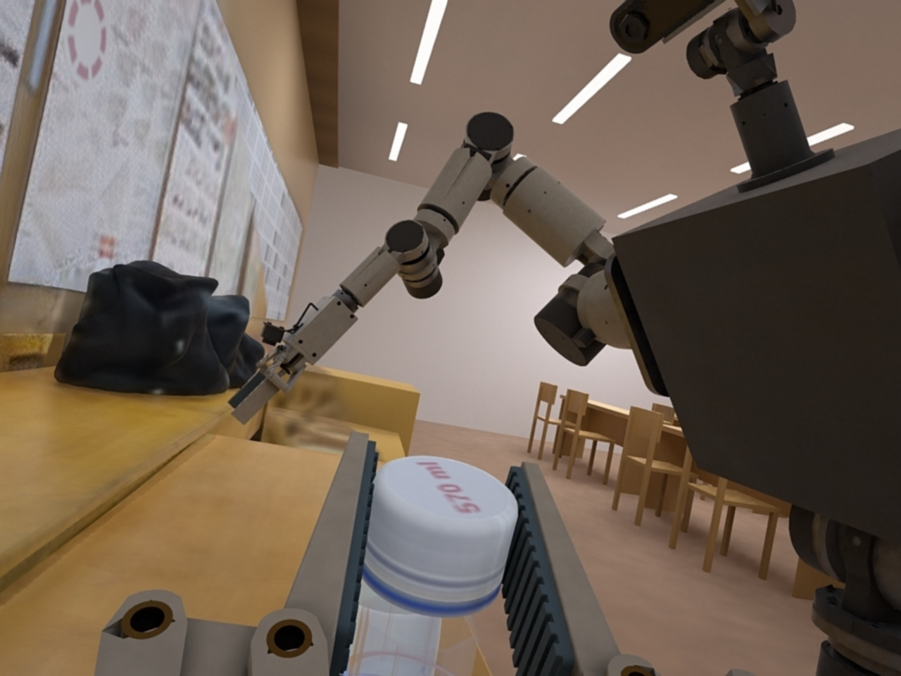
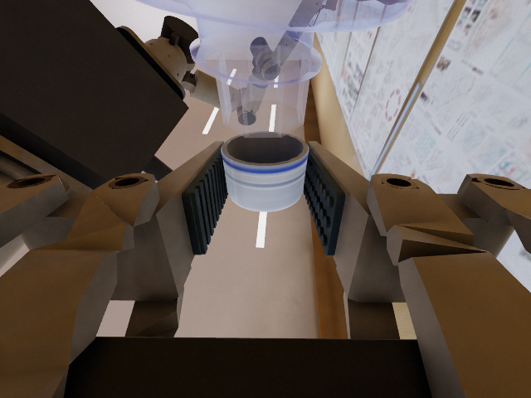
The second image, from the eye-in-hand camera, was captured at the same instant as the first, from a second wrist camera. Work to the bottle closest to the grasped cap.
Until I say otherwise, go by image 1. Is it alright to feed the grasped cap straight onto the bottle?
No. Swing the grasped cap's tail end 2.0 deg left and 12.2 deg to the far side, pivoting on its leading end. Then slide it straight on.
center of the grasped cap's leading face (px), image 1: [428, 567]
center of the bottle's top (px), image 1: [418, 618]
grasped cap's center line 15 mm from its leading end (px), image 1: [442, 509]
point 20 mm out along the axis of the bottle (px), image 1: [435, 533]
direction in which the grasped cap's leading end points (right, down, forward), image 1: [-0.21, 0.96, 0.19]
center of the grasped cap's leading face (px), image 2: [264, 145]
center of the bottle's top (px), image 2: [264, 116]
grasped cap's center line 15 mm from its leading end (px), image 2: [265, 178]
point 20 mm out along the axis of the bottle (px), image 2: [265, 161]
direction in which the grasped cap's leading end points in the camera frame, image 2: [-0.01, -0.80, -0.60]
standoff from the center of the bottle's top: 12.0 mm
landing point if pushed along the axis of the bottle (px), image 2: [264, 116]
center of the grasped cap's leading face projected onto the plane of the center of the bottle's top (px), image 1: [418, 619]
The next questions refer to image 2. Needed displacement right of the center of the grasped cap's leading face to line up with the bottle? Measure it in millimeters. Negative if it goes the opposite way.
-0.1
